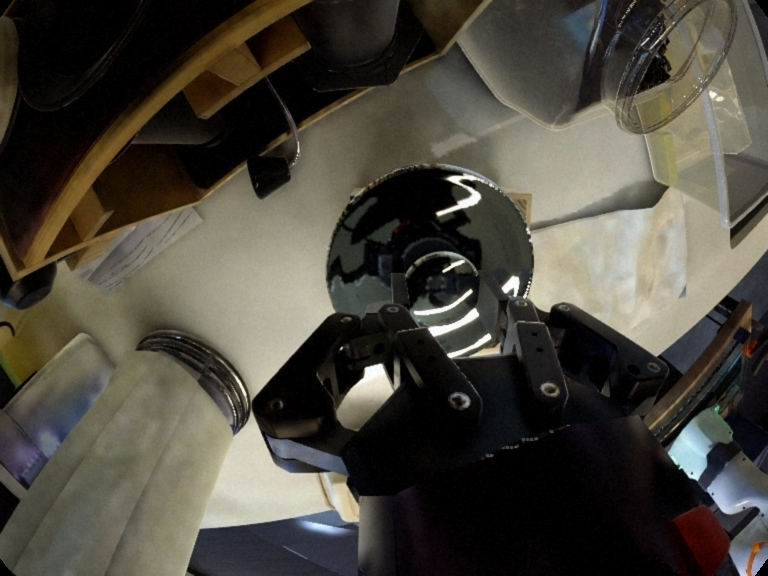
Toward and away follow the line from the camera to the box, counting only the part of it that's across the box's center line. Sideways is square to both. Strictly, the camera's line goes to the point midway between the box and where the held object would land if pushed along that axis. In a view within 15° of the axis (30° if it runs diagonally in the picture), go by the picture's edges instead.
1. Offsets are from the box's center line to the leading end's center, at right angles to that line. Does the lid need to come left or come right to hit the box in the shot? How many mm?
Right, 2.6 mm
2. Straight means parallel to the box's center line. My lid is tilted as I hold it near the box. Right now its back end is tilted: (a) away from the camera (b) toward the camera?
b
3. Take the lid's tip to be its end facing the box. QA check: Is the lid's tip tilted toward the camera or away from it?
The tip is tilted 2° away from the camera.
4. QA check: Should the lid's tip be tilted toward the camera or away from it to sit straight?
The tip should be tilted 2° toward the camera.
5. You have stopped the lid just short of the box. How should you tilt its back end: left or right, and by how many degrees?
Right, 2°
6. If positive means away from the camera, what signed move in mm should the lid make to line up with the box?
+25.7 mm
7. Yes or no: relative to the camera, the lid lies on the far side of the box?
No
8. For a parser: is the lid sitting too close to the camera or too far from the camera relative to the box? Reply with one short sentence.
It is too close to the camera.
